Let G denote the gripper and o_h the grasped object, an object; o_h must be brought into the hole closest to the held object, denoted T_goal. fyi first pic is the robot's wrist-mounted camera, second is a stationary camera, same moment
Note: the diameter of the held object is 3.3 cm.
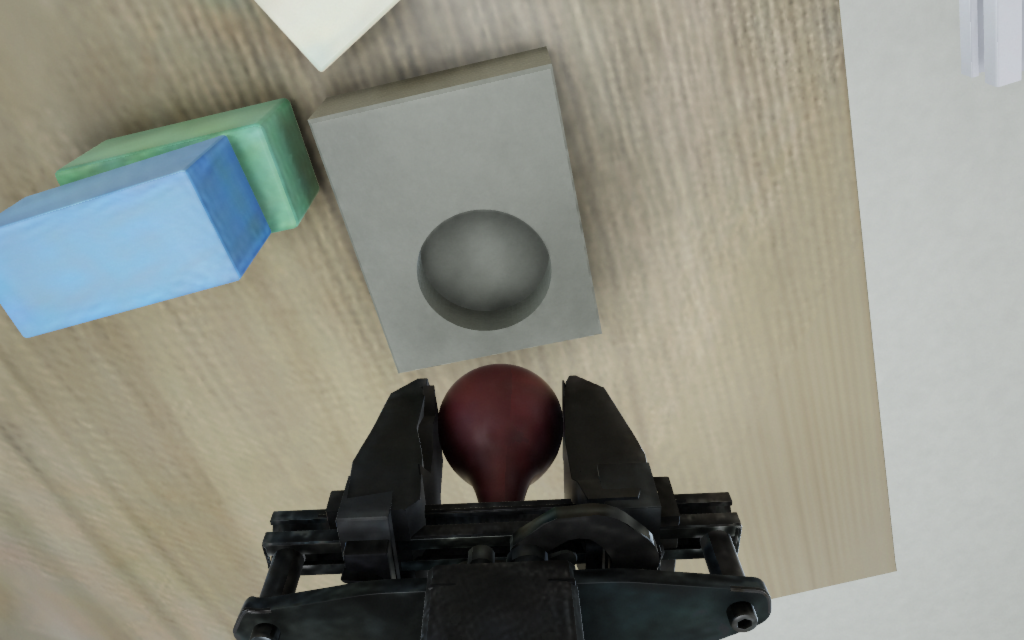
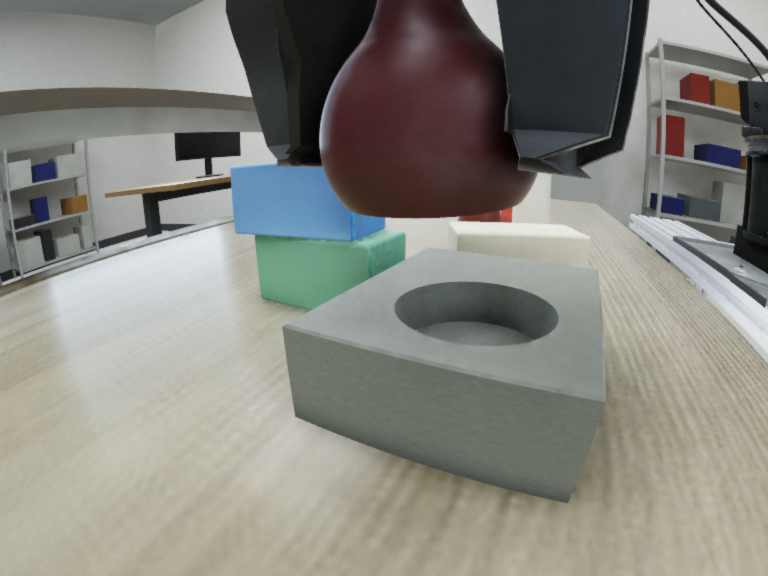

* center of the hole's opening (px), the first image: [484, 272]
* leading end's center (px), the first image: [500, 402]
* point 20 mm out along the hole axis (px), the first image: [483, 306]
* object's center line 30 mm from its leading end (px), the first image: [501, 487]
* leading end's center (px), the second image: [434, 196]
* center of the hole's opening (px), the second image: [477, 307]
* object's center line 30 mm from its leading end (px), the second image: [419, 5]
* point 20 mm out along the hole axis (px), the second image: [482, 222]
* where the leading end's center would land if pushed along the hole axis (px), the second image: [429, 355]
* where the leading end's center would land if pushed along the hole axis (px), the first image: [500, 348]
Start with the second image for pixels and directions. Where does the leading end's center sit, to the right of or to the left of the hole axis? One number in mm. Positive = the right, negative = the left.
-9
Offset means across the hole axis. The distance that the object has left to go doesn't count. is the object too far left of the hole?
yes
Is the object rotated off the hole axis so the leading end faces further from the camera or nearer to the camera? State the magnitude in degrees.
further, 6°
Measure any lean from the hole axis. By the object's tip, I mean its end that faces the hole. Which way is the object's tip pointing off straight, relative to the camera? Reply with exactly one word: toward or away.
away
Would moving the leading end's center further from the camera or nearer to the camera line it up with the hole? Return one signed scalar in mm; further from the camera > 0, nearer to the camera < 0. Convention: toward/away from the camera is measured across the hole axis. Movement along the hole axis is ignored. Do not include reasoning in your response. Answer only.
25
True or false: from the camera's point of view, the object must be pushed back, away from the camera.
True
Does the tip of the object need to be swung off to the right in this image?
No.
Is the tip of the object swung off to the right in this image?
Yes.
